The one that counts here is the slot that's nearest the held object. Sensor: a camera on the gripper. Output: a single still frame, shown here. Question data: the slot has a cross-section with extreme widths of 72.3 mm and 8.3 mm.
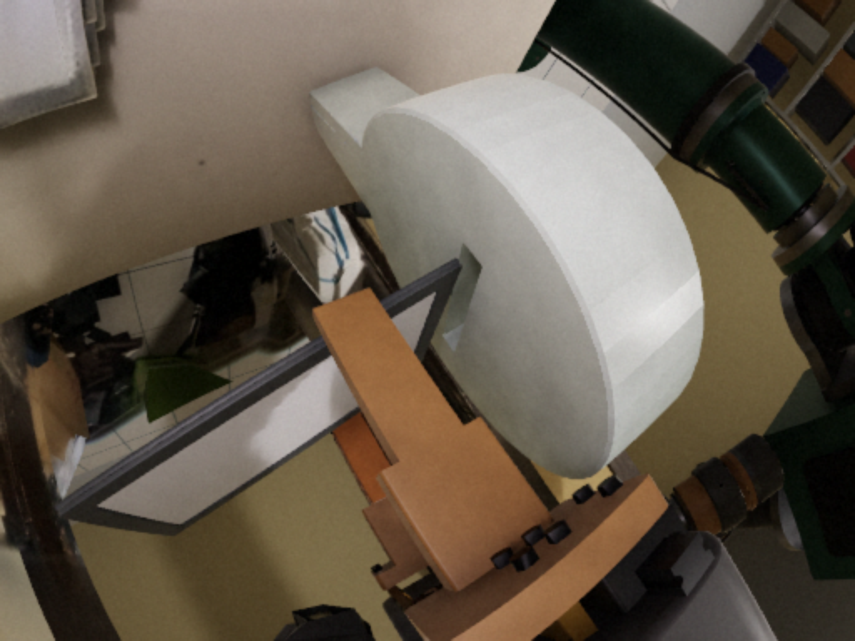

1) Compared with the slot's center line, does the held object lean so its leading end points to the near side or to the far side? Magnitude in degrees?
far side, 15.9°
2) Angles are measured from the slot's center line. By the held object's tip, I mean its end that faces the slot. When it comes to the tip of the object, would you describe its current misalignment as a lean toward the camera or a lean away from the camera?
Away
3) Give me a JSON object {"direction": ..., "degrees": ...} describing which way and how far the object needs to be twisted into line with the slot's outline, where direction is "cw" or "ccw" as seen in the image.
{"direction": "cw", "degrees": 3.2}
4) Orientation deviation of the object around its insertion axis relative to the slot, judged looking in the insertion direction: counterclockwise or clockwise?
counterclockwise
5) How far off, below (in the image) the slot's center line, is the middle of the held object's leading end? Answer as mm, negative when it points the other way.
+0.3
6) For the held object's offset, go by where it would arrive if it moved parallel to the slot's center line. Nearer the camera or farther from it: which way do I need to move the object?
Nearer the camera.
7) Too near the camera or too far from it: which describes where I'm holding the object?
Too far from it.
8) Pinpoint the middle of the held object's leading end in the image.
[433, 325]
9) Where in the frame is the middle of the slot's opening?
[457, 310]
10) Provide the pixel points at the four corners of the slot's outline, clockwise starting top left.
[462, 241], [482, 266], [454, 352], [442, 336]
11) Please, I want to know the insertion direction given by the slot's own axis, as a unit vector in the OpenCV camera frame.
[0.84, -0.49, 0.22]
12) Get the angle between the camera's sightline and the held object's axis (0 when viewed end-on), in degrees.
61.1°
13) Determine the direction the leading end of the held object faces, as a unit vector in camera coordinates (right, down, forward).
[0.74, -0.48, 0.48]
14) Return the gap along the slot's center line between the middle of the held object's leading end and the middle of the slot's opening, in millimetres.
8.7 mm
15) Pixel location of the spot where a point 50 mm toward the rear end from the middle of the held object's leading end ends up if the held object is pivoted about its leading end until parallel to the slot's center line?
[300, 403]
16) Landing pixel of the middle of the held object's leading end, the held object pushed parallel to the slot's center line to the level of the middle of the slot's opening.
[455, 312]
